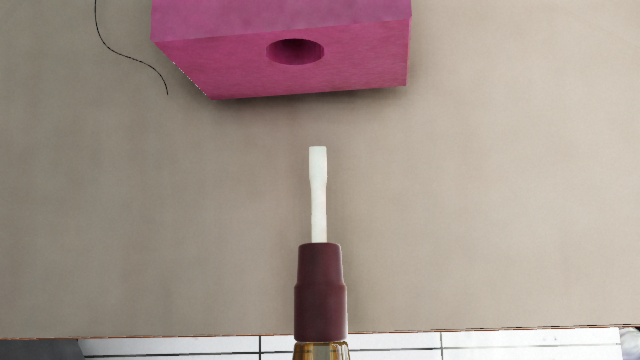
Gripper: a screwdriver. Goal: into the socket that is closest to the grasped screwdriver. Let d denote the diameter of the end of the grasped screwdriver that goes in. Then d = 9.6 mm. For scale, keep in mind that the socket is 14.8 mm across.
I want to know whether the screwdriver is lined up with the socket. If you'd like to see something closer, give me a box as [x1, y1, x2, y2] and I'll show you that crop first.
[120, 0, 470, 350]
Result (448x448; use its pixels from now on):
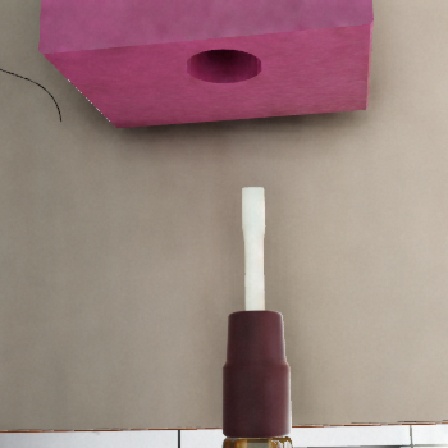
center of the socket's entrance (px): (223, 67)
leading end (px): (253, 188)
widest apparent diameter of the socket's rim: 78 px
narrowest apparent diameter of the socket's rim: 34 px
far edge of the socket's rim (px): (224, 83)
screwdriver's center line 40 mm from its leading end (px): (256, 423)
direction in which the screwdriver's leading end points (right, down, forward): [-0.02, -0.97, 0.23]
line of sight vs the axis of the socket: 65°
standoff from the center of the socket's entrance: 25 mm
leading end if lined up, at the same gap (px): (225, 194)
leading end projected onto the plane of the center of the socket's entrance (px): (249, 56)
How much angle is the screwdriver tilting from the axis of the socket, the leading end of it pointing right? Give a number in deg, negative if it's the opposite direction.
0
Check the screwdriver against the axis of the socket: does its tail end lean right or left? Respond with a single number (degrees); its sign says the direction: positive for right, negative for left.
0
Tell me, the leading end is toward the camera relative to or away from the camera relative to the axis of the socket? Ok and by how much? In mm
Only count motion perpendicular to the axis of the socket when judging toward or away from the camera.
toward, 4 mm
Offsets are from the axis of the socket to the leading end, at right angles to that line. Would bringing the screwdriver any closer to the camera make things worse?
Yes
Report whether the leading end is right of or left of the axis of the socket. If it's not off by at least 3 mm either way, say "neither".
right
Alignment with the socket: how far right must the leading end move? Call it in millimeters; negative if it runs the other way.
-5
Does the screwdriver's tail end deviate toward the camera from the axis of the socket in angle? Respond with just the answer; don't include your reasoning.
yes
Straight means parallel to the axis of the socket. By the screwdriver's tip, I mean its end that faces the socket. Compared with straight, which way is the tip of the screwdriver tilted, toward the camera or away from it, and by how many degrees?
Away from the camera, 2°
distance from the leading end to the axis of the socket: 7 mm
